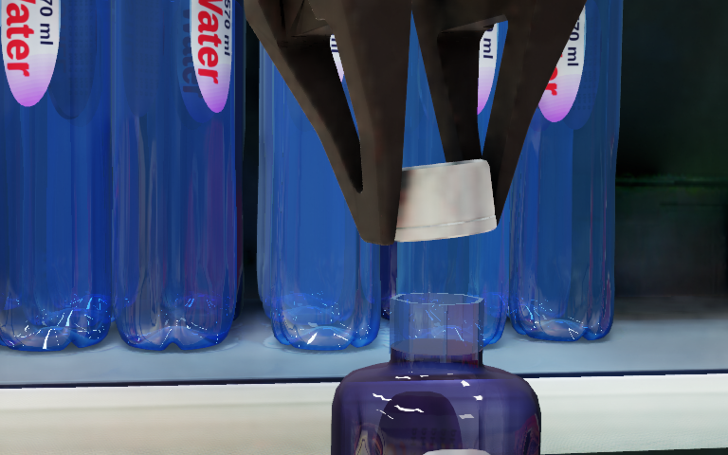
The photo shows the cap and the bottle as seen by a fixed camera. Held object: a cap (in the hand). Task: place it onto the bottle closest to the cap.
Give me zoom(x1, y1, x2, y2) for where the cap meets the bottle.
zoom(330, 150, 570, 390)
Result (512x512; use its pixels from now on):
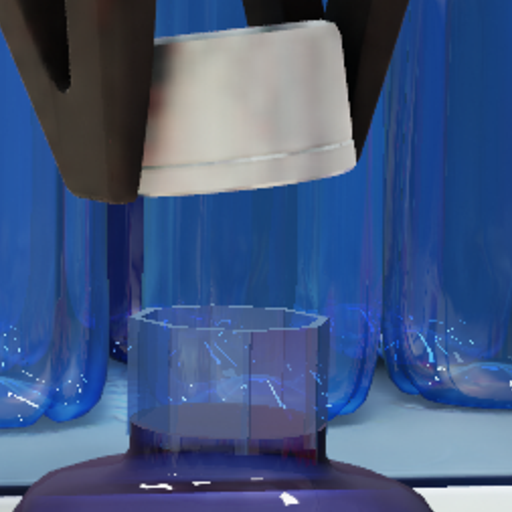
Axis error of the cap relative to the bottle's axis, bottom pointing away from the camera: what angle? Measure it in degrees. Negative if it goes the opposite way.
2
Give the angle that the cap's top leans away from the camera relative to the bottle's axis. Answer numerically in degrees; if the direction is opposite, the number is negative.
-2
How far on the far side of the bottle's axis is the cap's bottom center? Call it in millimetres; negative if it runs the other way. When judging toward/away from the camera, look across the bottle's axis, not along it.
0.3
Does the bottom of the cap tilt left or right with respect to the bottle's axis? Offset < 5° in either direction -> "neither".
Right
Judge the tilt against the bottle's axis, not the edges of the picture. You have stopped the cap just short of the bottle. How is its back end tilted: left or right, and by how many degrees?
Left, 7°
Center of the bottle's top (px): (229, 317)
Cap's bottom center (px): (233, 179)
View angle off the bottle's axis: 82°
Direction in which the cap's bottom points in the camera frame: [0.11, 0.99, 0.07]
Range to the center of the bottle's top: 24.0 cm
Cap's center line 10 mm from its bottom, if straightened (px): (235, 103)
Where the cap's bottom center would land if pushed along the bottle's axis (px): (231, 316)
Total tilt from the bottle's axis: 7°
